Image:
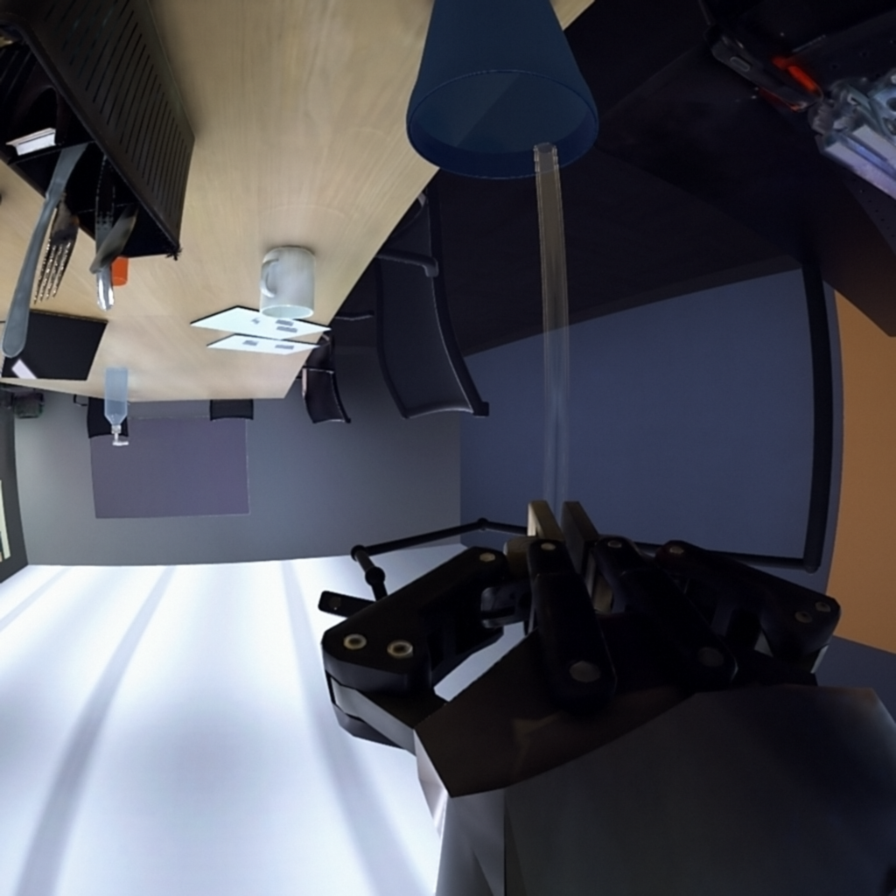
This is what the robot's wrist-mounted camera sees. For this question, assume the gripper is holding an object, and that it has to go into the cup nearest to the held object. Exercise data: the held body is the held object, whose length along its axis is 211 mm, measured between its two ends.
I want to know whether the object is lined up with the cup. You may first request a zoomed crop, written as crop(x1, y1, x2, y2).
crop(340, 0, 790, 450)
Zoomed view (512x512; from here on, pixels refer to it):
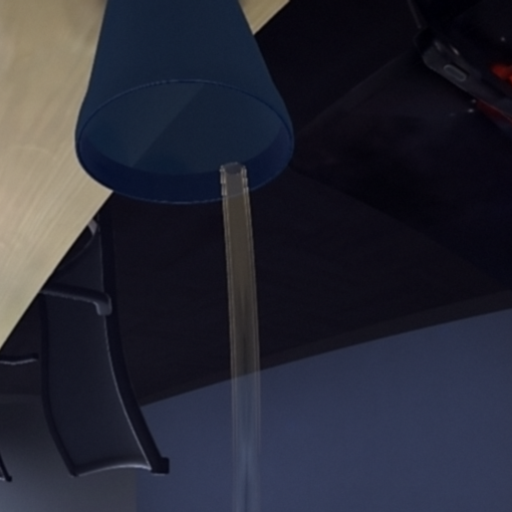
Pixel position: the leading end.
(232, 168)
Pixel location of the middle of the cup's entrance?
(185, 151)
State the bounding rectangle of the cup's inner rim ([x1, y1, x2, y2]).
[79, 83, 289, 202]
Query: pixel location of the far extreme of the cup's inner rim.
(193, 202)
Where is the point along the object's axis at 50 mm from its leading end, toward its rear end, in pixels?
(241, 284)
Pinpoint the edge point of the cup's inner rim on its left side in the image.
(82, 162)
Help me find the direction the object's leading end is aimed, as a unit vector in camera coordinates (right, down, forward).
[0.00, -1.00, -0.07]
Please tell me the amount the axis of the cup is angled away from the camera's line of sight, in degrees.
52.7°
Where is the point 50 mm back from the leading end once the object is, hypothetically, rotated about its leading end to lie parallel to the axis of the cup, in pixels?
(243, 284)
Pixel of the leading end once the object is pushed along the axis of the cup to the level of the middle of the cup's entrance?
(230, 147)
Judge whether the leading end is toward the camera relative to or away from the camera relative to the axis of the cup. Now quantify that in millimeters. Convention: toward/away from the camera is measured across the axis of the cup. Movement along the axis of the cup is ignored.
Toward, 1.2 mm
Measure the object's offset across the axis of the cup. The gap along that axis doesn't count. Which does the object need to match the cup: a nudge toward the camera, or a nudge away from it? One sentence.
It needs a nudge away from the camera.
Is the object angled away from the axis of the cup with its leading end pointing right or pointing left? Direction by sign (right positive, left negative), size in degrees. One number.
0.6
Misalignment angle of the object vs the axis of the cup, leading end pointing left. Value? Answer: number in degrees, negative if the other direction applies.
-0.6
